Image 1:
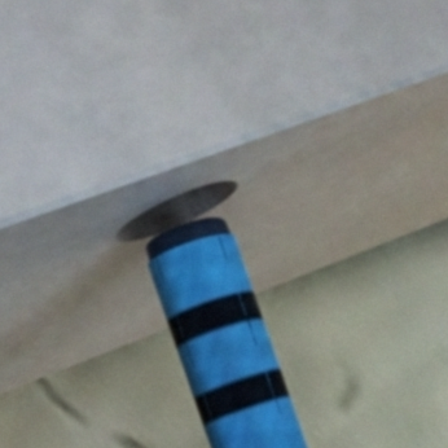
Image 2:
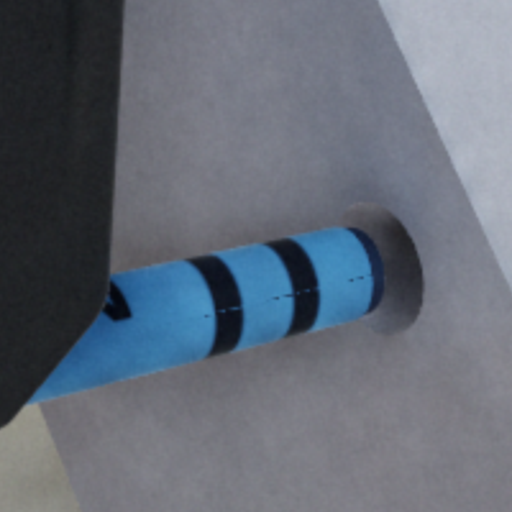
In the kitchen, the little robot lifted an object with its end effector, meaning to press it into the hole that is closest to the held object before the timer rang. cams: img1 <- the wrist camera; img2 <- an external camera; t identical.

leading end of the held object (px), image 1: (184, 231)
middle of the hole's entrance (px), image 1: (176, 211)
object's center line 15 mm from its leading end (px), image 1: (241, 395)
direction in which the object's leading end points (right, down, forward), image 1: [-0.33, -0.94, 0.01]
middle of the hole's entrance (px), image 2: (376, 268)
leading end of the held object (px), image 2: (361, 269)
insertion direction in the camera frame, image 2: [0.65, -0.17, 0.74]
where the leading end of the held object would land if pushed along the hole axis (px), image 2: (378, 263)
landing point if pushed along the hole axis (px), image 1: (175, 211)
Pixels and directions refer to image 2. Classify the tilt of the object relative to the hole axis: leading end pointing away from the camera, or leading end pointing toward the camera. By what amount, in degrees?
toward, 2.4°
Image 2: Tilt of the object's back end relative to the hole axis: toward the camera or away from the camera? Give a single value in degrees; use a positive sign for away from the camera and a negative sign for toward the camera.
+2.4
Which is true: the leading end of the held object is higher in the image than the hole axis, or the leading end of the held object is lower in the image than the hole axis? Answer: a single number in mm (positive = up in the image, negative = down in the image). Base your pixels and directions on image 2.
+0.4
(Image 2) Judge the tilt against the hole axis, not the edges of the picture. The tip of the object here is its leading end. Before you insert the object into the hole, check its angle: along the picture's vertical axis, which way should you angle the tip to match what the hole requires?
Up
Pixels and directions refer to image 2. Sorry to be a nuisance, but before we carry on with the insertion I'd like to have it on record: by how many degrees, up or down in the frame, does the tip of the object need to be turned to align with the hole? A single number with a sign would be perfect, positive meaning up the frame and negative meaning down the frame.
+4.6°
